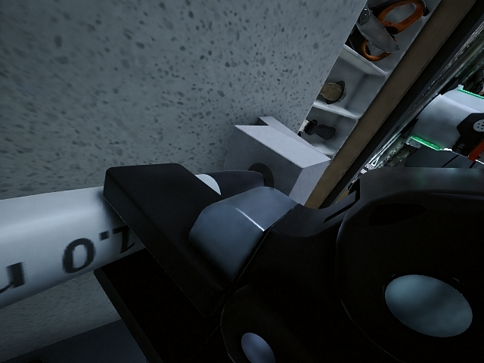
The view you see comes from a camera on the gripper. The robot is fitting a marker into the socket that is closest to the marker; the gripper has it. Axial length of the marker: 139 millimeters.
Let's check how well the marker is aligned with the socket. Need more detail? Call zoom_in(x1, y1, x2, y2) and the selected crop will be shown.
zoom_in(180, 120, 310, 250)
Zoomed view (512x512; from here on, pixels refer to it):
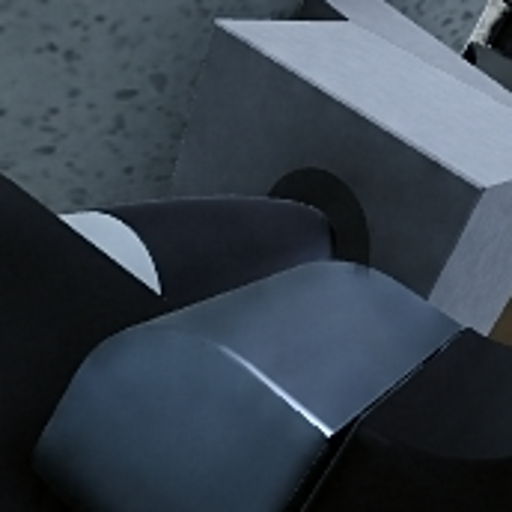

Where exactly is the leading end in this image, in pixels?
[303, 244]

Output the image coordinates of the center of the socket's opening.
[310, 244]

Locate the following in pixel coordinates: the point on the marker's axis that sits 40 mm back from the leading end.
[156, 287]

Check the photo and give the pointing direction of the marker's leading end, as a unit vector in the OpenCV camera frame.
[0.52, -0.13, 0.84]

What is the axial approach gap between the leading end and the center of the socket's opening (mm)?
1.9 mm

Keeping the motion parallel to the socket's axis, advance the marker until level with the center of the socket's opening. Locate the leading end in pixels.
[310, 242]

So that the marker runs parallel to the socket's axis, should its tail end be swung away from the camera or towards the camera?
Away

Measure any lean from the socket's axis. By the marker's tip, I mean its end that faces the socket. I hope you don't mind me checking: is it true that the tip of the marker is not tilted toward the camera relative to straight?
Yes
